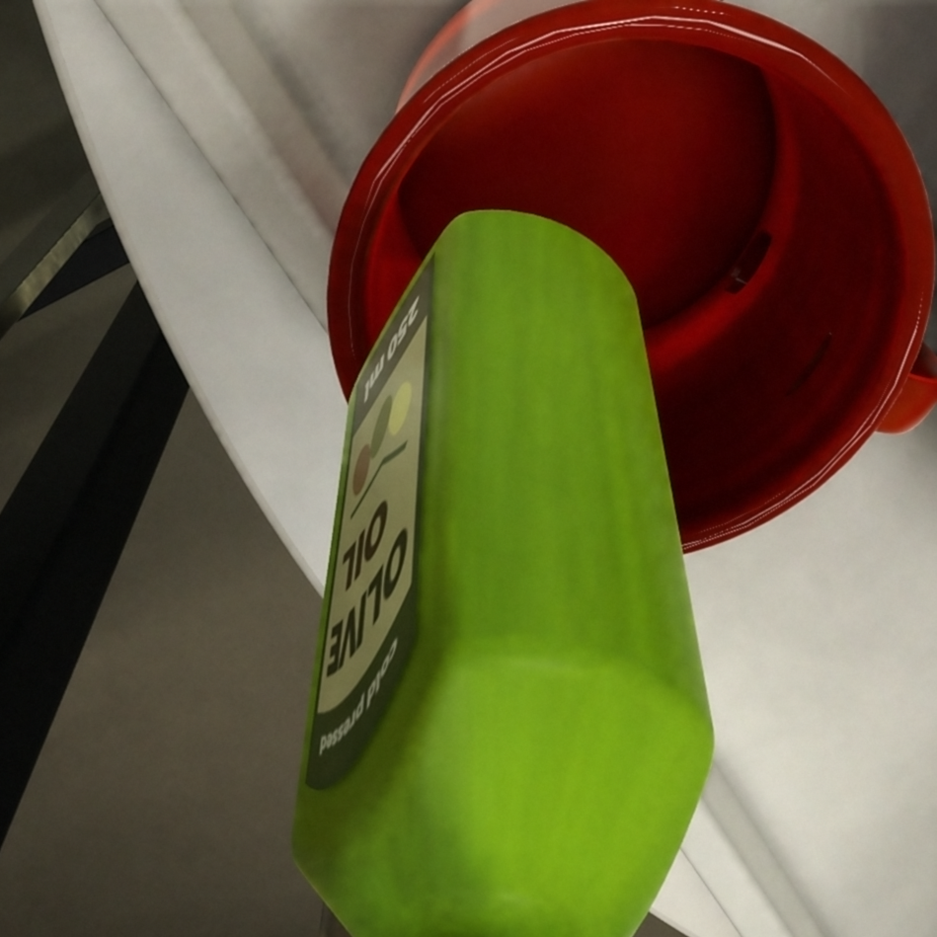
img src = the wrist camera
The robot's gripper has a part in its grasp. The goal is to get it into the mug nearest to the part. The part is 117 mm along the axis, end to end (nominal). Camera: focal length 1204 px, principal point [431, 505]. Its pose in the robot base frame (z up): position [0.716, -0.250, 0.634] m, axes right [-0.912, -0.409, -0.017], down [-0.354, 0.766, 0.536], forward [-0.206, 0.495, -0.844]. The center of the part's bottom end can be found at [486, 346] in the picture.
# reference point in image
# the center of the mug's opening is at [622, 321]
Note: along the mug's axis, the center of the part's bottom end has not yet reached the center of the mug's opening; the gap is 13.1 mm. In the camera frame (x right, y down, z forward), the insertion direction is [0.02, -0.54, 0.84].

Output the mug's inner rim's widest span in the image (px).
558 px
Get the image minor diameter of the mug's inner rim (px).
498 px
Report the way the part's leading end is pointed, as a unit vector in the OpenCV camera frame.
[0.03, -0.66, 0.75]
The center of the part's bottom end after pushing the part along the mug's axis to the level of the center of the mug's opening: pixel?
[484, 309]
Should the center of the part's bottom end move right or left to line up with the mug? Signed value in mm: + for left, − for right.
-20
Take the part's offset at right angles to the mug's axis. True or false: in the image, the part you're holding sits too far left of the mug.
True
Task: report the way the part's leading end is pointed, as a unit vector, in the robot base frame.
[0.05, -0.14, -0.99]
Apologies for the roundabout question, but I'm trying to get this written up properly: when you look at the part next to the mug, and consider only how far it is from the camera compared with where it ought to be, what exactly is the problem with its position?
It's too close to the camera
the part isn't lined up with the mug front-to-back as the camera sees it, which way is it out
forward, toward the camera
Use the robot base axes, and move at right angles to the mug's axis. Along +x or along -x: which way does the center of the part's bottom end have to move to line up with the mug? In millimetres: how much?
-x, 20 mm
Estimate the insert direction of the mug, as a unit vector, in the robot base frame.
[0.00, 0.00, -1.00]
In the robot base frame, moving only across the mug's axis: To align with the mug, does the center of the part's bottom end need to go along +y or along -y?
-y
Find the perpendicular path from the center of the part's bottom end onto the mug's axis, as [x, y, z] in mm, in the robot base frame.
[-19.8, -7.0, 0.0]
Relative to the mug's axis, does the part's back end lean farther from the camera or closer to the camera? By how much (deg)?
farther, 8.3°
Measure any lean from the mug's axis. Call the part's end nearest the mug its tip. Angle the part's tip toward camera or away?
away
